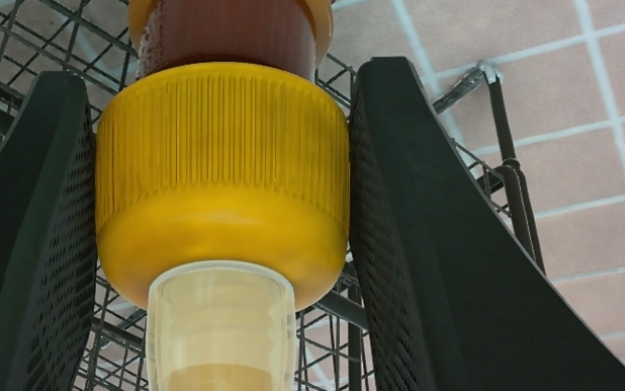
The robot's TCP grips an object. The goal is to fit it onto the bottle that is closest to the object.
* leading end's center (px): (222, 135)
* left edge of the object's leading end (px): (97, 133)
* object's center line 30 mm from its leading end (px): (223, 360)
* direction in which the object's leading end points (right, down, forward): [0.02, -0.80, 0.60]
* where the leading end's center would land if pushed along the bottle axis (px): (224, 108)
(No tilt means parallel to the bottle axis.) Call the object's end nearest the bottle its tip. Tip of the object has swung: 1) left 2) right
1
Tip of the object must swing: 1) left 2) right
2
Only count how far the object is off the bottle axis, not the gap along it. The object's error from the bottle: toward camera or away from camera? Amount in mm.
Toward camera, 2.0 mm.
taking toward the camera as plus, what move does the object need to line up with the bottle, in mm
-2.0 mm
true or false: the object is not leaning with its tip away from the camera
true
